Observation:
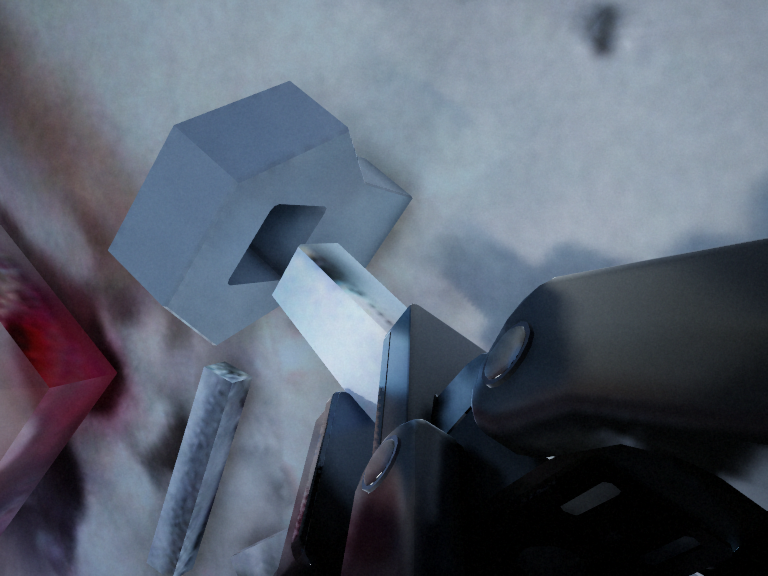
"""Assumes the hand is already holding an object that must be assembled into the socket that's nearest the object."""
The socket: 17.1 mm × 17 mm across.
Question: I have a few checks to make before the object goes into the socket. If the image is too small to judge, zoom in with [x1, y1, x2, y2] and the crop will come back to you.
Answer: [130, 150, 430, 450]
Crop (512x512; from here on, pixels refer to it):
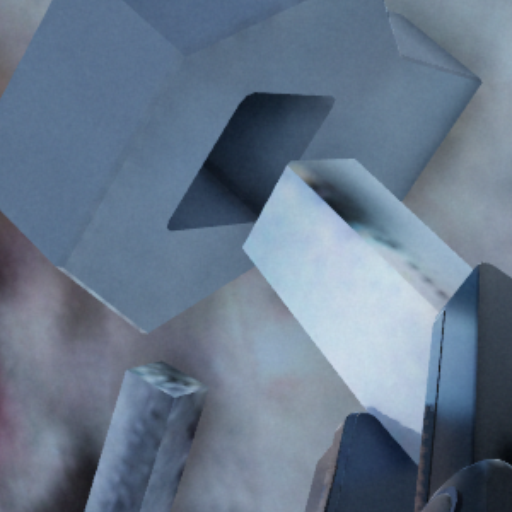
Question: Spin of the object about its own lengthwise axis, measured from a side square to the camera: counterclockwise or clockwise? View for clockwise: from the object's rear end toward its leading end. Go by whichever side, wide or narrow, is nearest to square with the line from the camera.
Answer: counterclockwise
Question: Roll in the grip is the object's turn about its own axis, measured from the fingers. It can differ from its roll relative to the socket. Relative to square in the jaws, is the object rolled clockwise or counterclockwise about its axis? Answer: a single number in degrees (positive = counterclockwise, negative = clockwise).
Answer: +5
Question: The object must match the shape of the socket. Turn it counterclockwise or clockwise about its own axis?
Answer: clockwise
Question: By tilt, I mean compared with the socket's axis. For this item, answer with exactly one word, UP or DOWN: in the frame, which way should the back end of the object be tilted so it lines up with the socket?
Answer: UP
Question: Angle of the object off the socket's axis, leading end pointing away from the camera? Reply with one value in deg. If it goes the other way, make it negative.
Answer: +3
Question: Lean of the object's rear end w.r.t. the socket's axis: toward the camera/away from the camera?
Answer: toward
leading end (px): x=297, y=199
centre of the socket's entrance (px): x=253, y=161
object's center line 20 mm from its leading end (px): x=424, y=339
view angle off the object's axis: 63°
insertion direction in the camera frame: [-0.71, -0.63, 0.31]
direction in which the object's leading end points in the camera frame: [-0.64, -0.67, 0.37]
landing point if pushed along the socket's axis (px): x=254, y=160
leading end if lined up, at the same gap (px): x=297, y=201
